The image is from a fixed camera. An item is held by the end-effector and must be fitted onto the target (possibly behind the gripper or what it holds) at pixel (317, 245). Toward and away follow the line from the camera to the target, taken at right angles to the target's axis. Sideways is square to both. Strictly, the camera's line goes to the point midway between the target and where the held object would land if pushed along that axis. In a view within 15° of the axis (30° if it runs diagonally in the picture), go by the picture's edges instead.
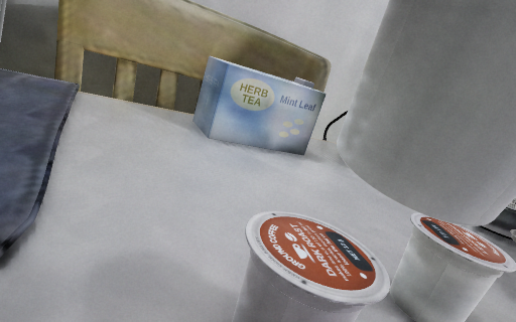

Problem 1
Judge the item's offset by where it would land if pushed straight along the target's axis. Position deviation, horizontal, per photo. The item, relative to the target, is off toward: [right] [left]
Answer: Right
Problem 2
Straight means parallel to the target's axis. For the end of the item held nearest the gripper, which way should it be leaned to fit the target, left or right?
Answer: left
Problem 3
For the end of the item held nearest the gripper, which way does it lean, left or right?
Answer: right
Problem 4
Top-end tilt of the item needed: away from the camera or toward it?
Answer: The top end needs tilting 10.0° away from the camera.
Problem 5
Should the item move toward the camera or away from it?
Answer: away
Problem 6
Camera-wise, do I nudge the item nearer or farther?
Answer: farther
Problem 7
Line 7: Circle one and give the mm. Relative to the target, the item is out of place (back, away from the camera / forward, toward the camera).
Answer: Forward, toward the camera, 22.6 mm
